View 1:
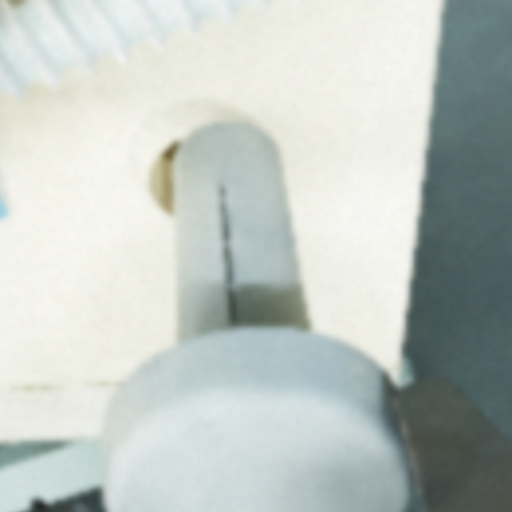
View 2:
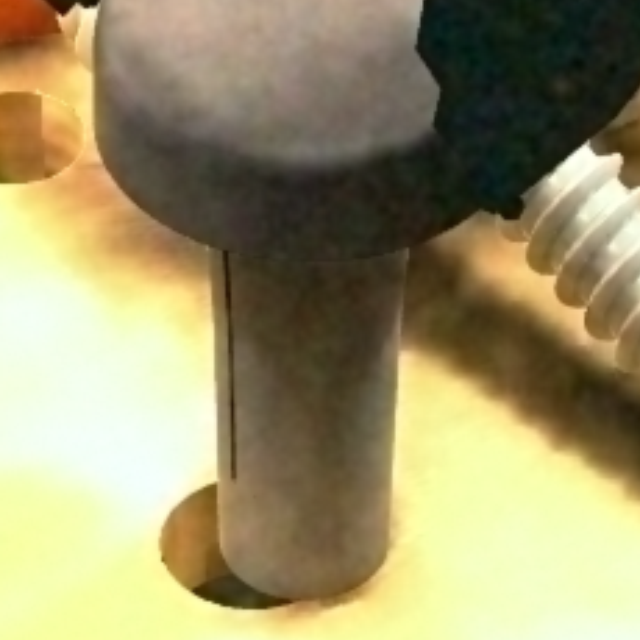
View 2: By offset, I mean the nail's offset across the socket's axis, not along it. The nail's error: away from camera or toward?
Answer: Toward the camera.
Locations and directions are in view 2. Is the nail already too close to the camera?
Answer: Yes
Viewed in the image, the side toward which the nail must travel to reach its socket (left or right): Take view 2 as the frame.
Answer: Left
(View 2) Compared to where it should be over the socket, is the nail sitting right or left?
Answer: right
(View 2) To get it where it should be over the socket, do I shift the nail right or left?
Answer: left
